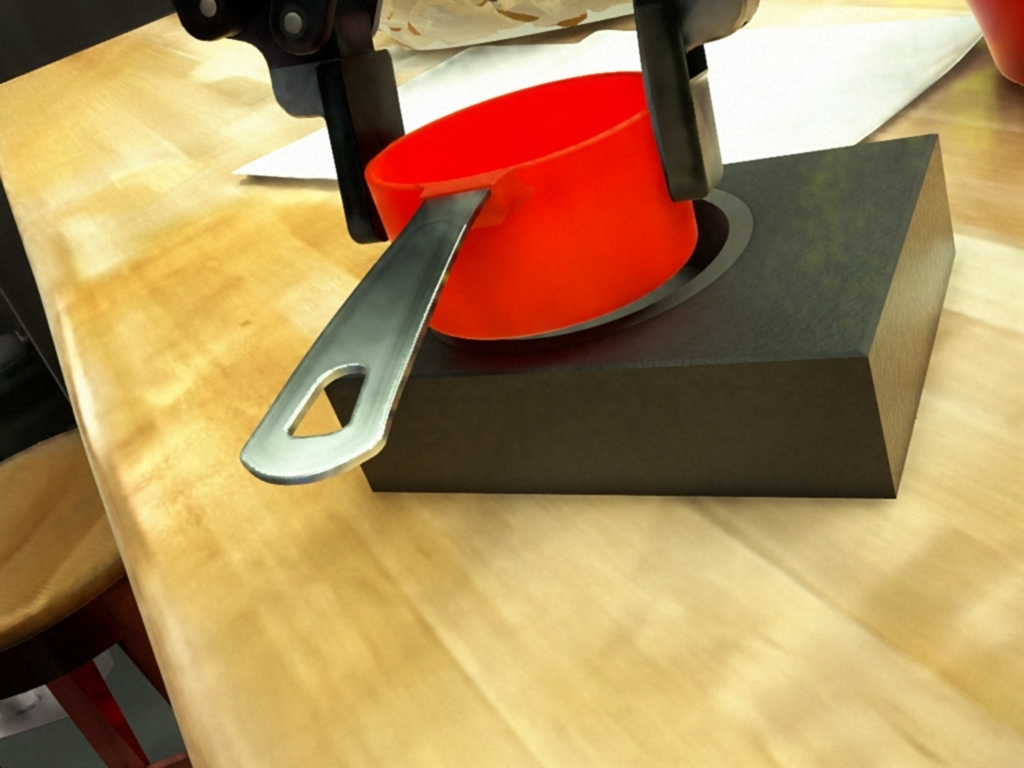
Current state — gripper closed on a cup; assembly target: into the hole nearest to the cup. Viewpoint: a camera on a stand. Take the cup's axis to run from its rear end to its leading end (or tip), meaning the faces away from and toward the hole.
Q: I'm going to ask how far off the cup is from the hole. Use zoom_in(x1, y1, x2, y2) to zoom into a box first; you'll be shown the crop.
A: zoom_in(190, 90, 760, 660)
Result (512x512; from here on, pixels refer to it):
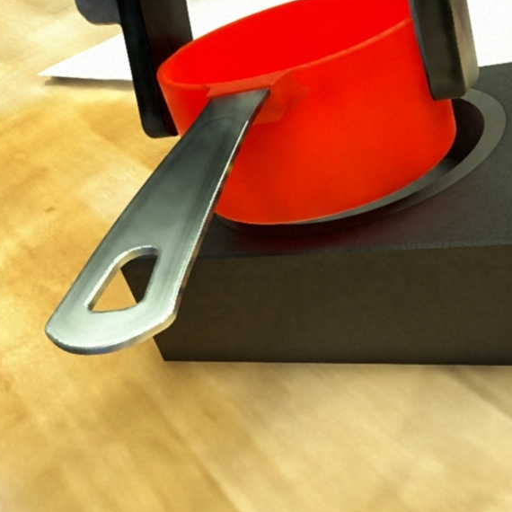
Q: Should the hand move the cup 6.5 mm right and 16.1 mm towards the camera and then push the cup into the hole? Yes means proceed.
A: No. That move goes the wrong way. Swing the cup's rear end 2° left and 3° towards the camera, pivoting on its leading end. Shift the cup 6.5 mm right and 16.1 mm away from the camera. Then guide it straight in.
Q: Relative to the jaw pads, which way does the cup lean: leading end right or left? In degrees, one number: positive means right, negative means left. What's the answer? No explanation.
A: +2
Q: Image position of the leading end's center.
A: (329, 166)
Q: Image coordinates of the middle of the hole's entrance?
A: (354, 153)
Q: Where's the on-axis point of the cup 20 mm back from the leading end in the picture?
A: (306, 85)
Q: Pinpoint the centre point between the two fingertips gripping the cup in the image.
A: (312, 131)
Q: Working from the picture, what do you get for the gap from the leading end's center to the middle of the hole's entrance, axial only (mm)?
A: 5.9
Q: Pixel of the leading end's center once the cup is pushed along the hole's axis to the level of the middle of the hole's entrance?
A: (337, 188)
